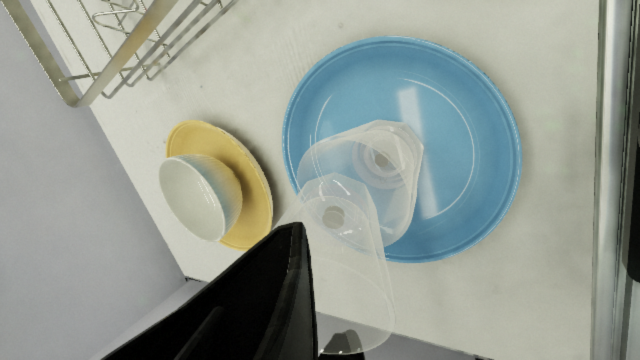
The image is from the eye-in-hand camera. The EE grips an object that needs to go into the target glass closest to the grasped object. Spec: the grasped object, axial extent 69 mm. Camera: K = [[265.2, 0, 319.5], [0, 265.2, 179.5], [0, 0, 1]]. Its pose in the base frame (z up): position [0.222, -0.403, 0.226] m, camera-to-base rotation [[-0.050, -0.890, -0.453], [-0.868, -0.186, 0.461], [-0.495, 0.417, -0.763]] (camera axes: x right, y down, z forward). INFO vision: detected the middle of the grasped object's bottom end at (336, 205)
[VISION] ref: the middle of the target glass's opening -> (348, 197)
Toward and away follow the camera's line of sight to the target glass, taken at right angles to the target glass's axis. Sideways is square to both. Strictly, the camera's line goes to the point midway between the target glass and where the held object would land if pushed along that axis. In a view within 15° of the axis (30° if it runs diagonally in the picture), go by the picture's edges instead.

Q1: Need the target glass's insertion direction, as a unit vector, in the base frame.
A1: [0.00, 0.00, -1.00]
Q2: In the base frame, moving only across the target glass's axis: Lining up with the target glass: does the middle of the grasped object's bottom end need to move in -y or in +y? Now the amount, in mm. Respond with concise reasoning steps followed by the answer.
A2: Move right ≈ 2.1 mm, along [-0.58, -0.82, 0.00]
Move away from the camera ≈ 1.5 mm, along [-0.82, 0.58, 0.00]
y: 2.1 × -0.82 + 1.5 × 0.58 = -0.9 mm
Final answer: 0.9 mm -y
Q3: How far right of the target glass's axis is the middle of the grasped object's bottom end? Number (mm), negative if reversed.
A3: -2.1
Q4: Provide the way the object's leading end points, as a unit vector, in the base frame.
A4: [0.07, 0.32, -0.95]
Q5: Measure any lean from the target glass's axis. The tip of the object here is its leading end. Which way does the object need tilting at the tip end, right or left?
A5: Right
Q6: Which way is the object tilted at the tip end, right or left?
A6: Left
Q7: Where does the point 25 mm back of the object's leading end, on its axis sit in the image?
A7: (330, 233)
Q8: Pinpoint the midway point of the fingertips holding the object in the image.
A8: (299, 298)
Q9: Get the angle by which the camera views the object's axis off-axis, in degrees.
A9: 38
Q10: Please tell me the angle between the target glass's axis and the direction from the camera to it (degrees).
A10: 39
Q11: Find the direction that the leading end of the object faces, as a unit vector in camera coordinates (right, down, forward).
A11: [0.19, -0.52, 0.84]
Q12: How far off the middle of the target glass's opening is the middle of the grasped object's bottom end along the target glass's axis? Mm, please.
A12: 15.3 mm
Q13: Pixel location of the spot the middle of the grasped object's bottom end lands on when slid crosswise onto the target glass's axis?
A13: (337, 209)
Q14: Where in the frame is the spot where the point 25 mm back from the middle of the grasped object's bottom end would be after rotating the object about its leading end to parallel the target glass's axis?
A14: (315, 228)
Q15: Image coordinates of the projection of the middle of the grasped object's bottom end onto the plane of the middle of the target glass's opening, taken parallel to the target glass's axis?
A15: (347, 193)
